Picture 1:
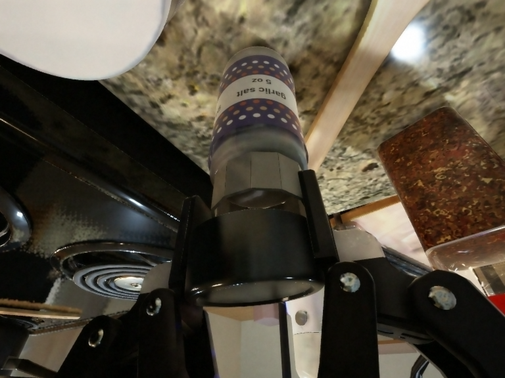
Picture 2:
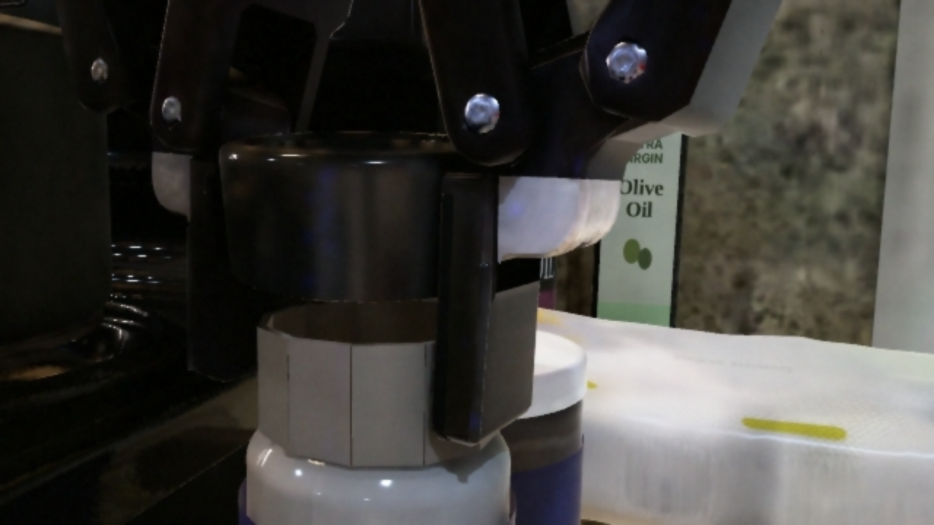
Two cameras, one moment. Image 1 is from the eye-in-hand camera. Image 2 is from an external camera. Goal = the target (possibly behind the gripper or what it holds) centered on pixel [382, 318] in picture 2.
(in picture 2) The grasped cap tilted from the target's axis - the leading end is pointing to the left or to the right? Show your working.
Leading end at (372, 269)
20 mm back along its center line: (367, 147)
If it were straight, that would be at (373, 146)
The difference has a component of 5.8 px to the left
At about 6.28 px/mm, that's 5.8 / 6.28 = 0.9 mm
Its back end leans asin(0.9 / 20) = 3° that way, so its leading end points to the right
=> right

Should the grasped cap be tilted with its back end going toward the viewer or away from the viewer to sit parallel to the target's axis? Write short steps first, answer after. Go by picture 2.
If it were straight, the grasped cap would be seen about 82° from end-on
It's seen about 77° from end-on
Its back end leans 82 - 77 = 5° toward the viewer, so its leading end points away from the viewer
=> away

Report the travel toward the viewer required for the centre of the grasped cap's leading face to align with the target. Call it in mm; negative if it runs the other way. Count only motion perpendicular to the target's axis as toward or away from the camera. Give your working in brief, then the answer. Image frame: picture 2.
Picture 2: leading end at (372, 269), target at (382, 318)
Picture 1: leading end at (252, 235), target at (260, 218)
Let g be the gap along the axis, d the offset away from picture 2's camera, and s the offset to the right in picture 2
s ≈ -1.6 mm
In picture 2 it looks 8.1 mm out along the axis: 0.98 g + 0.2 d = 8.1
In picture 1 it looks -3.2 mm across the axis (right is positive): -0.77 d + 0.63 s = -3.2
Solving: g = 7.7 mm, d = 2.8 mm
=> 2.8
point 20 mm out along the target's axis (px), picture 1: (262, 268)
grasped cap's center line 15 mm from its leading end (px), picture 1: (255, 277)
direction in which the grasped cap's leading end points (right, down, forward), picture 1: [-0.06, -0.84, 0.54]
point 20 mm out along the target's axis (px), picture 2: (382, 195)
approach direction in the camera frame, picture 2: [-0.02, 0.99, 0.12]
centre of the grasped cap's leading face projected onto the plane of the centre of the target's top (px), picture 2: (372, 315)
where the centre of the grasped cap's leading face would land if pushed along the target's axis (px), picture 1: (252, 217)
